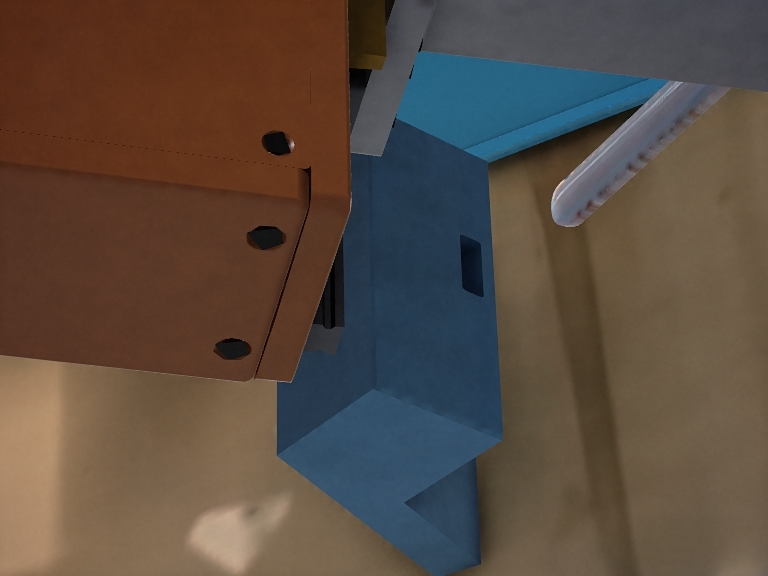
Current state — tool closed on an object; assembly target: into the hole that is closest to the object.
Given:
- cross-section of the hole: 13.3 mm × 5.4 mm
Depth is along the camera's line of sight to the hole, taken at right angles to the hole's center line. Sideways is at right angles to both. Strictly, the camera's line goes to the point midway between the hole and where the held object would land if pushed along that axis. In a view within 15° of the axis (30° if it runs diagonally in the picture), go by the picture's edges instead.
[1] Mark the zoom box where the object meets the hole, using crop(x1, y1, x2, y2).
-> crop(440, 110, 720, 390)
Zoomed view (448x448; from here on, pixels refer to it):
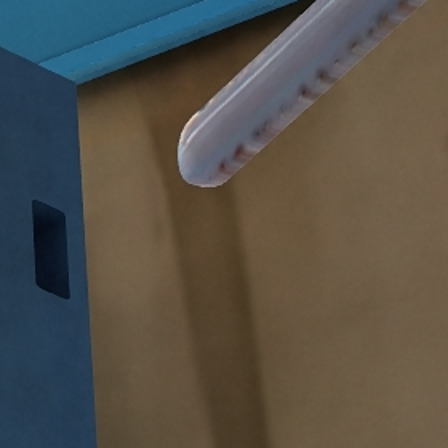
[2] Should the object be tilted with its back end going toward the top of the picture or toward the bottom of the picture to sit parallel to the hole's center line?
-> down
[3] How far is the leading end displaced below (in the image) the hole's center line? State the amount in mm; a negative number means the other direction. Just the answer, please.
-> 1.4
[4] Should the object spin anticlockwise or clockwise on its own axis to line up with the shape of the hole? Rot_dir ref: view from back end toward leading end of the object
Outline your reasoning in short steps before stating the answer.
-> Across its leading end, its midline runs from [178, 145] to [189, 192]
Matched to the hole, that would run from [181, 146] to [186, 191]
So it's rolled about 8° anticlockwise
Final answer: clockwise
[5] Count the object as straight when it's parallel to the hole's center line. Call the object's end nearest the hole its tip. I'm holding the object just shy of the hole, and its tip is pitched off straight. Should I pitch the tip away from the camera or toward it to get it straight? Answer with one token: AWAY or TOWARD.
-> TOWARD
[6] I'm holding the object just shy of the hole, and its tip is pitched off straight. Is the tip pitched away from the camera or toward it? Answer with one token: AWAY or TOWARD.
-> AWAY
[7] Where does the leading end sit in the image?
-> [183, 168]
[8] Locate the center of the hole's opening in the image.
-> [50, 249]
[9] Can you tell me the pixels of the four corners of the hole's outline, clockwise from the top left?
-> [31, 197], [65, 212], [70, 301], [35, 286]
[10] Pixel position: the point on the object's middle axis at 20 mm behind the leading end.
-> [286, 75]
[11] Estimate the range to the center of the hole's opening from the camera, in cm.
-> 46.0 cm
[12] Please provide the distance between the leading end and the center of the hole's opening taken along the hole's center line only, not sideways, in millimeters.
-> 22.9
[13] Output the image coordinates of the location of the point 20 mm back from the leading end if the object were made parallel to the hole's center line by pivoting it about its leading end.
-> [299, 86]
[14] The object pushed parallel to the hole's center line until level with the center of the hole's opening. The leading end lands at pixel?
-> [60, 257]
